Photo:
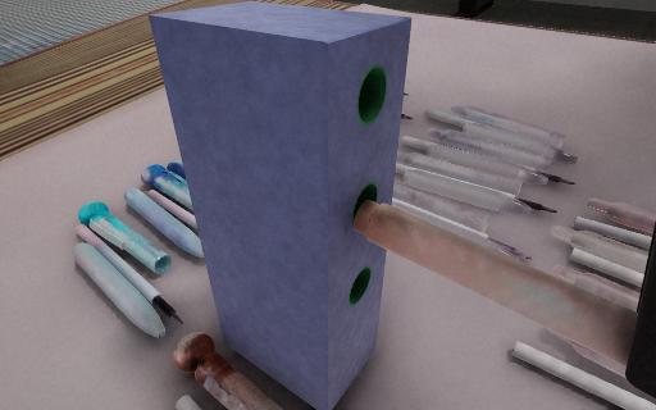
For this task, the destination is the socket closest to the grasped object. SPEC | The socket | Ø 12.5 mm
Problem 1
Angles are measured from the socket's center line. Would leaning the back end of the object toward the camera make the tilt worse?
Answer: No

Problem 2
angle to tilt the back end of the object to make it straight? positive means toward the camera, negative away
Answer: +3°

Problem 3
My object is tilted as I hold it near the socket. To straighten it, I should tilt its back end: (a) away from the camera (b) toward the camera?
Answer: b

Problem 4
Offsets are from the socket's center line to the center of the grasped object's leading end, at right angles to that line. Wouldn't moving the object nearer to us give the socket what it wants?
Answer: No

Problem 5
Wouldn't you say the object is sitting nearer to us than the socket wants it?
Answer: Yes

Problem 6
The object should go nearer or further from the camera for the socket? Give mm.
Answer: Further, 2.4 mm.

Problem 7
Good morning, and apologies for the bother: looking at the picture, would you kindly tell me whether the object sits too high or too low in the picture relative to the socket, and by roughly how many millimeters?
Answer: Too low, by 2.7 mm

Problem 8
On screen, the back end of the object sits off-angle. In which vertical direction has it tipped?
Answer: Down

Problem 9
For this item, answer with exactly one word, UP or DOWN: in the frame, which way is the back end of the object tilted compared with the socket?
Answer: DOWN

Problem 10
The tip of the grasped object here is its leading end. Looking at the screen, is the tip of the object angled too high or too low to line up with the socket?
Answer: Too high
